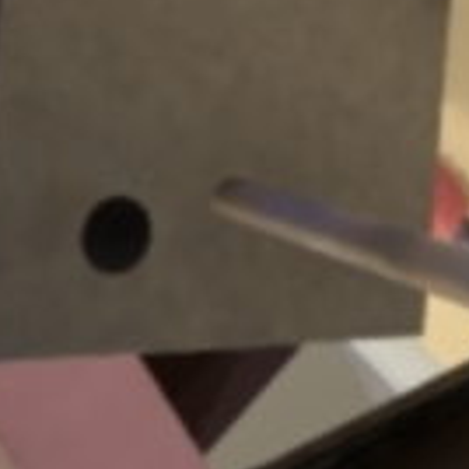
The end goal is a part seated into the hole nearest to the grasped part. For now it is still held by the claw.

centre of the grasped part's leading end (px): [229, 196]
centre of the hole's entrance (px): [116, 235]
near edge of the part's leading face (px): [212, 192]
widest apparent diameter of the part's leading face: 39 px
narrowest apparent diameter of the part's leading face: 35 px
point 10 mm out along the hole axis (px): [163, 248]
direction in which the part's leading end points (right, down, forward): [-0.45, 0.04, 0.89]
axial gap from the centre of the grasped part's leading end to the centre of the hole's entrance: 15 mm
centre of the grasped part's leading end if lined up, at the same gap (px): [186, 255]
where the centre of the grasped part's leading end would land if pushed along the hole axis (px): [159, 180]

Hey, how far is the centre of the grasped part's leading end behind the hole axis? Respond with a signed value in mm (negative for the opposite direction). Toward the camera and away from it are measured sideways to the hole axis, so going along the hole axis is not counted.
3

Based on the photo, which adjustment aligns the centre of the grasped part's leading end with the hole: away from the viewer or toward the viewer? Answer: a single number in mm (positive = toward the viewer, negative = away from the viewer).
3

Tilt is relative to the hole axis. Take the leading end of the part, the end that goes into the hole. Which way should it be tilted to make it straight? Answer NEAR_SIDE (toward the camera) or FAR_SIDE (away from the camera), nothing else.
NEAR_SIDE

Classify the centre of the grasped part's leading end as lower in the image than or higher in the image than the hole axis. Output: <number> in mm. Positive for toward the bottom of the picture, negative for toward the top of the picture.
-7

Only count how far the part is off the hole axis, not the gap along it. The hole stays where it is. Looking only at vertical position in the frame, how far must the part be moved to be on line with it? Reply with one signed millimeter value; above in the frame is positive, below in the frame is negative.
-7 mm
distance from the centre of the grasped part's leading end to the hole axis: 8 mm
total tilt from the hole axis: 13°
